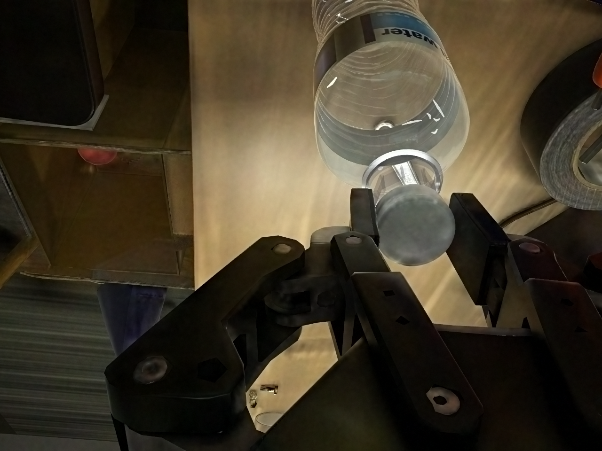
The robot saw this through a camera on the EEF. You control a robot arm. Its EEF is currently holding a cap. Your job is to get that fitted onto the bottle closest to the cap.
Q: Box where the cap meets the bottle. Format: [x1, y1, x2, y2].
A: [350, 170, 460, 280]
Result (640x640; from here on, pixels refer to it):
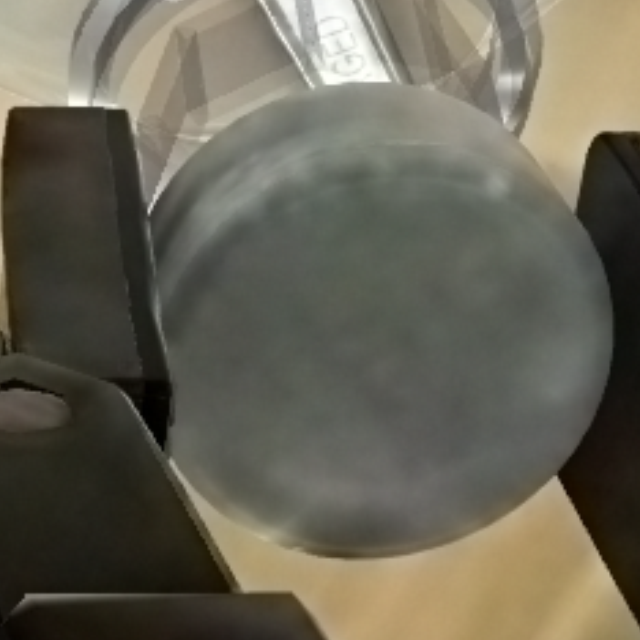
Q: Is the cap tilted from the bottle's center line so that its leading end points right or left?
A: left
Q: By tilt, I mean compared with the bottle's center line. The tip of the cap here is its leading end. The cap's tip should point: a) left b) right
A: b
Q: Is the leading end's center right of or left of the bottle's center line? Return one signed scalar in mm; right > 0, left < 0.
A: 0
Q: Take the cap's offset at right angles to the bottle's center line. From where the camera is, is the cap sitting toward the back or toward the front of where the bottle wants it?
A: back
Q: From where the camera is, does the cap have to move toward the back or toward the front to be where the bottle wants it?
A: front
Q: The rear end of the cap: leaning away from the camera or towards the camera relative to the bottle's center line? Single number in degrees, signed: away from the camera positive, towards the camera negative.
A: -19
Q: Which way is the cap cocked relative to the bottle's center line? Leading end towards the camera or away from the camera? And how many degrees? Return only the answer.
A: away, 19°
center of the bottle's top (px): (327, 186)
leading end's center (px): (347, 288)
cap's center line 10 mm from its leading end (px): (376, 367)
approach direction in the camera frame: [0.02, -0.73, 0.68]
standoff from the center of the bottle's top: 6 mm
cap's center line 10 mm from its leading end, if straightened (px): (370, 414)
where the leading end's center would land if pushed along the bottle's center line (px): (333, 215)
